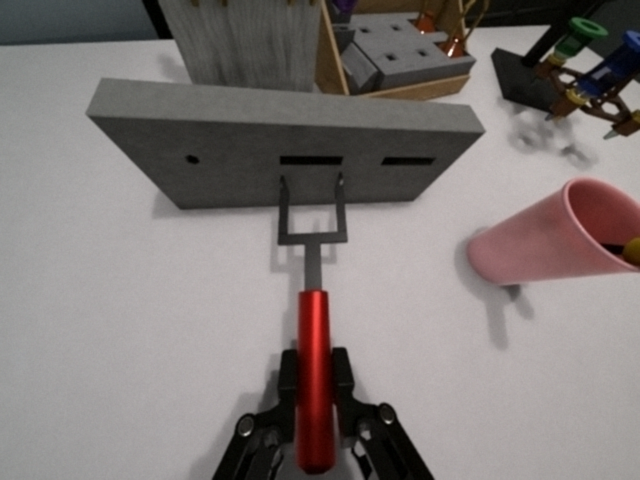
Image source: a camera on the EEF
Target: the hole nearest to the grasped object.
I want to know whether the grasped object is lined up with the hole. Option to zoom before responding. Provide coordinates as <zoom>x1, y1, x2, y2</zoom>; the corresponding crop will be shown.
<zoom>140, 110, 510, 480</zoom>
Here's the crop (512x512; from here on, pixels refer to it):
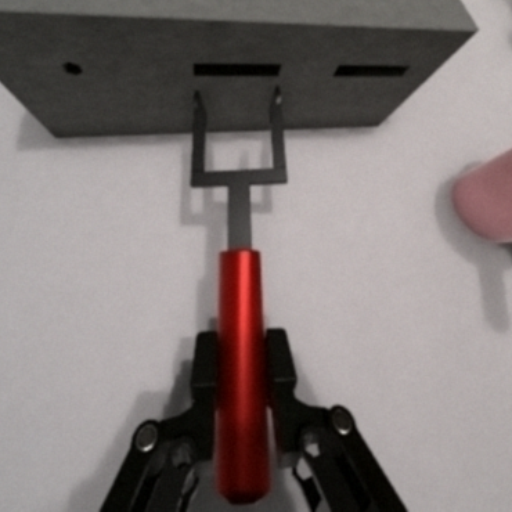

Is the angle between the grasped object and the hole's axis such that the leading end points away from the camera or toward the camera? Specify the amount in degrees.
1° toward

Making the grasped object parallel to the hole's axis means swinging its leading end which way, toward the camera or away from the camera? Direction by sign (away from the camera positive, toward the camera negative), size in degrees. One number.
1

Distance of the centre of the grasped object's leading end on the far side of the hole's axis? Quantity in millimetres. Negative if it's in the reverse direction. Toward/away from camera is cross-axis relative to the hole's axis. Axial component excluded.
5.7

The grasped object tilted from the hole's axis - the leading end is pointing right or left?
right

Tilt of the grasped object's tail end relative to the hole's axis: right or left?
left

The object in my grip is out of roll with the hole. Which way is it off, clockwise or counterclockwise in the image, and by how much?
Counterclockwise, by 11°.

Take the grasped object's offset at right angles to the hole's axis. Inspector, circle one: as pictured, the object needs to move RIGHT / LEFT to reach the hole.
Right

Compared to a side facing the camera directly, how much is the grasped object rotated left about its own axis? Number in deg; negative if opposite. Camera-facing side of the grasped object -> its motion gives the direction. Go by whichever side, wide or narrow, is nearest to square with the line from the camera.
5

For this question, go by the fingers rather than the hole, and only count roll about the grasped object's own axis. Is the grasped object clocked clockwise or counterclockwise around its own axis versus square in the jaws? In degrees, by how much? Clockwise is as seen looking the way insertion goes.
8° counterclockwise
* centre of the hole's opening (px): (238, 70)
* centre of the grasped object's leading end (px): (237, 89)
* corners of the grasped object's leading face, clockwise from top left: (194, 89), (279, 84), (279, 89), (196, 94)
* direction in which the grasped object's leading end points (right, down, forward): [-0.03, -0.94, 0.35]
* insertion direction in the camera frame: [-0.13, -0.92, 0.36]
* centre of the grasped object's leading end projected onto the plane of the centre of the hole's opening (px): (235, 78)
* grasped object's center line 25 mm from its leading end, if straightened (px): (243, 130)
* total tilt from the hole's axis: 6°
